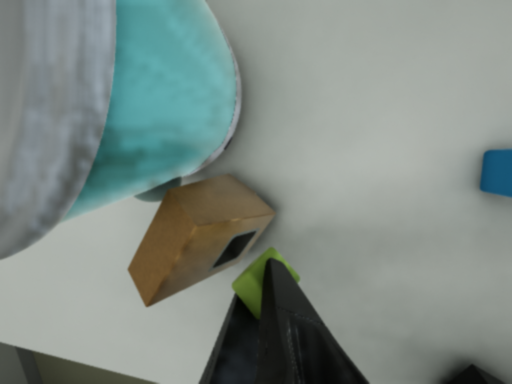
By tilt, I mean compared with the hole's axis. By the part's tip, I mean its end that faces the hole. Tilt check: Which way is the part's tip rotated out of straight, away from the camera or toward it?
The tip is rotated 14° toward the camera.

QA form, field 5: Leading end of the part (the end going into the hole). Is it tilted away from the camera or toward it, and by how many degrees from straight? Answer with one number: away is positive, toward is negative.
-14°

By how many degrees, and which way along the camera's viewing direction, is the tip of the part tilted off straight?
14° toward the camera
